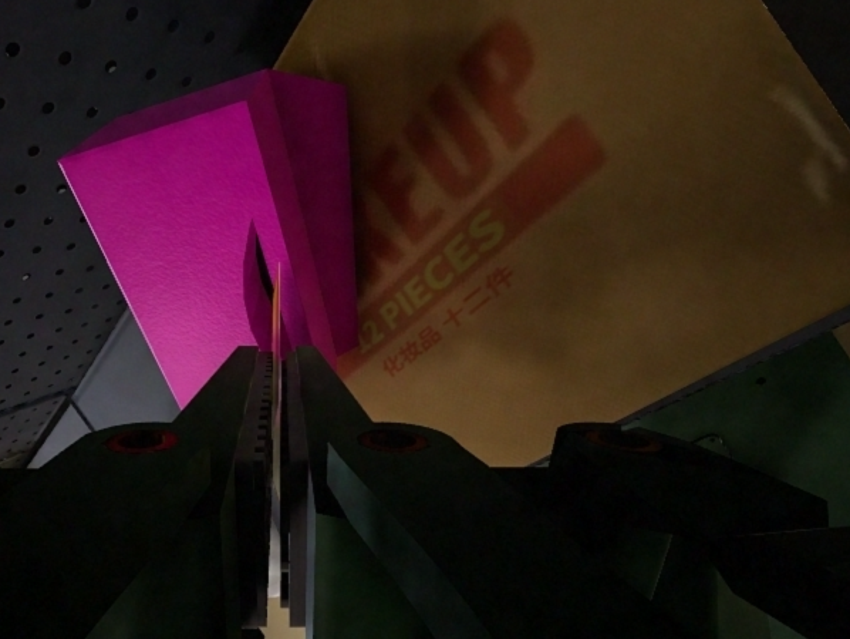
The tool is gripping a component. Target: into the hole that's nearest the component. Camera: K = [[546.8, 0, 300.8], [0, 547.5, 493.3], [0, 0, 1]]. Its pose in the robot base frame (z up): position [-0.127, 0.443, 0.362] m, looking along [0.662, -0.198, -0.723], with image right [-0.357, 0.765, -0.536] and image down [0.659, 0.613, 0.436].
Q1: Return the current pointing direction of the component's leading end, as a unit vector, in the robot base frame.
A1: [-0.07, -0.61, -0.79]

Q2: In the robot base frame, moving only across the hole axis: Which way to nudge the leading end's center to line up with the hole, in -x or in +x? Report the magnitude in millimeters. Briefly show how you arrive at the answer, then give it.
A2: Move right ≈ -8.0 mm, along [-0.21, 0.83, -0.52]
Move away from the camera ≈ -4.0 mm, along [0.98, 0.18, -0.11]
x: -8.0 × -0.21 + -4.0 × 0.98 = -2.2 mm
Answer: -x, 2.2 mm

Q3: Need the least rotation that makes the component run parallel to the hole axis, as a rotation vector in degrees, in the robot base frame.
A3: [6, -3, 2]

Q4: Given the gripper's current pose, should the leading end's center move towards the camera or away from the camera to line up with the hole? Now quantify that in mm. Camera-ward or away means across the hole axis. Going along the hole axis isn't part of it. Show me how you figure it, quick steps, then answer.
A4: Leading end at x=293, y=352, hole at x=267, y=325
Gap along the axis ≈ 4.9 mm
Pushed straight in, it lands at x=294, y=343
Its miss has a component of 13.3 px away from the camera
Scale that way ≈ 3.33 px/mm
Offset = 13.3 / 3.33 = 4.0 mm
Answer: towards, 4.0 mm

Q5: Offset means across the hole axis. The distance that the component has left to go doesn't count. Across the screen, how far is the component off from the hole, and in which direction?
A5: 8.0 mm to the right

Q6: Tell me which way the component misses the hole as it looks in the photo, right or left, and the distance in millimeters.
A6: Right, 8.0 millimeters

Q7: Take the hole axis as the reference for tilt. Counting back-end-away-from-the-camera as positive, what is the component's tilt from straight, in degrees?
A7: 5 degrees

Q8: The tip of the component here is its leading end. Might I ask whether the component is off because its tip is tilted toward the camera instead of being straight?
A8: Yes

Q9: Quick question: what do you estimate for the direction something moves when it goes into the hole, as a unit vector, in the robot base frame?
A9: [0.00, -0.54, -0.84]

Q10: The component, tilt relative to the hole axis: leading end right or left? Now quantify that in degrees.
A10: left, 5 degrees

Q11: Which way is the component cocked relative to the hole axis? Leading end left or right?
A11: left

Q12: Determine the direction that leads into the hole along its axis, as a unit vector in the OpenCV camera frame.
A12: [0.04, -0.70, 0.72]

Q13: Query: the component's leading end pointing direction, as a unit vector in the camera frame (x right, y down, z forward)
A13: [-0.02, -0.76, 0.65]

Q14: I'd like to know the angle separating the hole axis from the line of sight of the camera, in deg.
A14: 28 degrees
